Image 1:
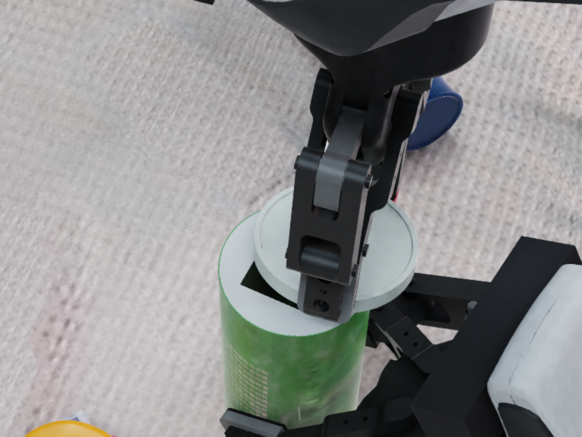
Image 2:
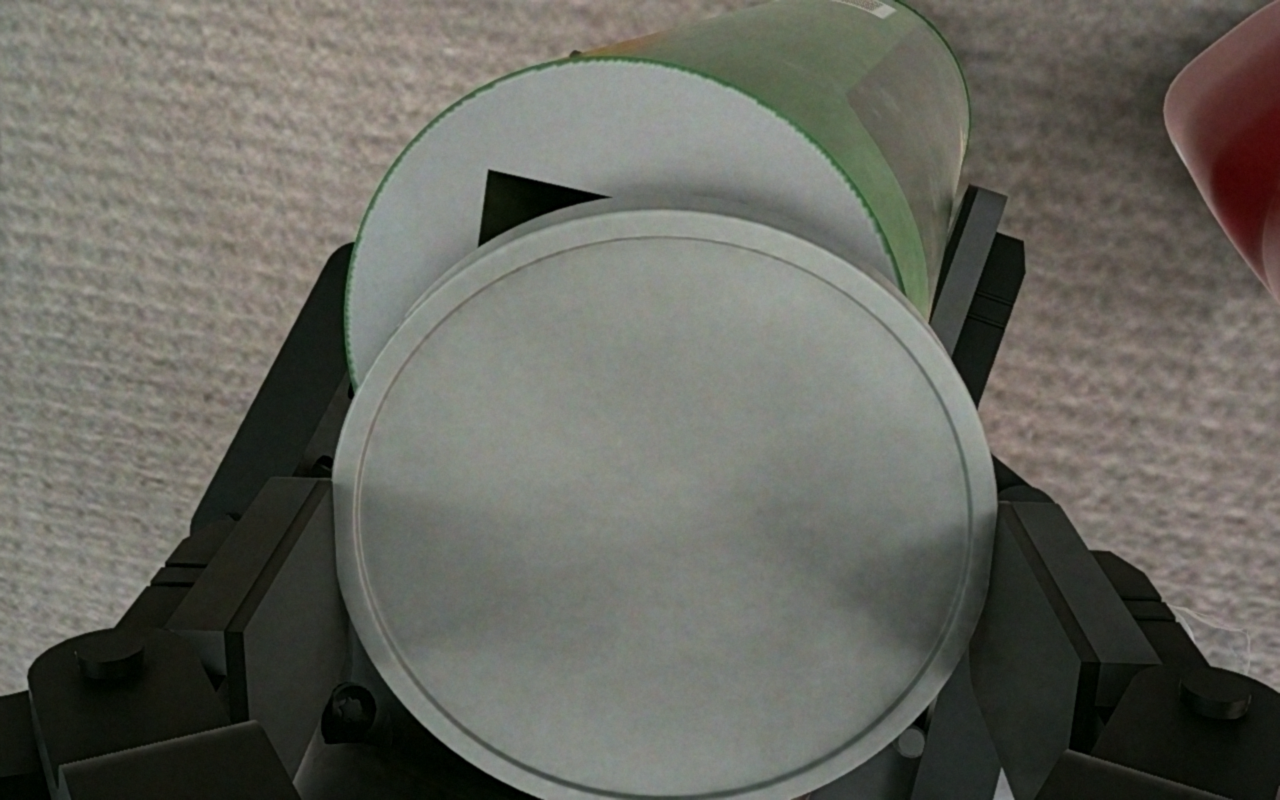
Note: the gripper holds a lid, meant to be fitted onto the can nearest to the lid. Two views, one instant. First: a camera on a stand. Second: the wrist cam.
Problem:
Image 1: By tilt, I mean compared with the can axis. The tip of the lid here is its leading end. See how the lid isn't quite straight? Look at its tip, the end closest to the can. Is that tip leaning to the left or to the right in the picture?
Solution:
Left
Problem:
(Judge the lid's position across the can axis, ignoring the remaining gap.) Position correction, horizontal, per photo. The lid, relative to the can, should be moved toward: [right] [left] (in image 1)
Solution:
Left
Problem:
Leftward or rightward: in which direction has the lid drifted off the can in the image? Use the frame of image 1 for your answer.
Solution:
Rightward
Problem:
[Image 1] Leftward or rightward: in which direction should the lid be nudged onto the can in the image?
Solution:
Leftward
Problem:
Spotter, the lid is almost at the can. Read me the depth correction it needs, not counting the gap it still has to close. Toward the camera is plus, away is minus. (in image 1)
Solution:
+4 mm
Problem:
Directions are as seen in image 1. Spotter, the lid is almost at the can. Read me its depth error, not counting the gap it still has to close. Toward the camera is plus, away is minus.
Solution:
-4 mm
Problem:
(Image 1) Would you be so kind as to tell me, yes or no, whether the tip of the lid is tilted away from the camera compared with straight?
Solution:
No
